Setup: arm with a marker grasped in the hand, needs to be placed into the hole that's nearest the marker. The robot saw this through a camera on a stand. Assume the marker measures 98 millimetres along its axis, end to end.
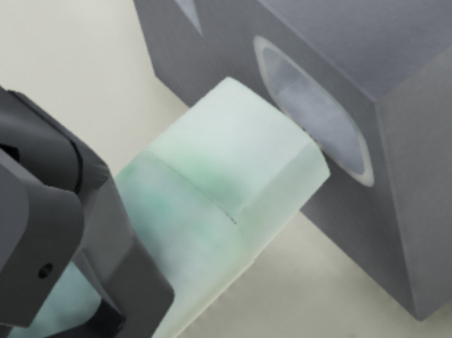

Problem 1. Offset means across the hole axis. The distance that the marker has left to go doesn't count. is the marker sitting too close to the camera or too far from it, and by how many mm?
too close to the camera, 1.7 mm

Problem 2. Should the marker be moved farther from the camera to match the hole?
Yes

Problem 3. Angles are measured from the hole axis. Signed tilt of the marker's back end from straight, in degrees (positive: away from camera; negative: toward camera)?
+2.2°

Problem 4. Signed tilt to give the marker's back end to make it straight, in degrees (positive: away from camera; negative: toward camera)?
-2.2°

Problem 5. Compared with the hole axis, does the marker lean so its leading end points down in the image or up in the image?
up

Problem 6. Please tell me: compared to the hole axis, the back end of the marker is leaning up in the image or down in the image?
down
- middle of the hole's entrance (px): (313, 111)
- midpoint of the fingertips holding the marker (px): (97, 278)
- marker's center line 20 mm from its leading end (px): (198, 204)
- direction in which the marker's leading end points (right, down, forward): [0.69, -0.68, 0.23]

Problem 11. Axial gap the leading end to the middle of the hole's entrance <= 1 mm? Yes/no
no
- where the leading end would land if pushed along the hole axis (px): (310, 102)
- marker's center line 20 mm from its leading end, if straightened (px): (188, 191)
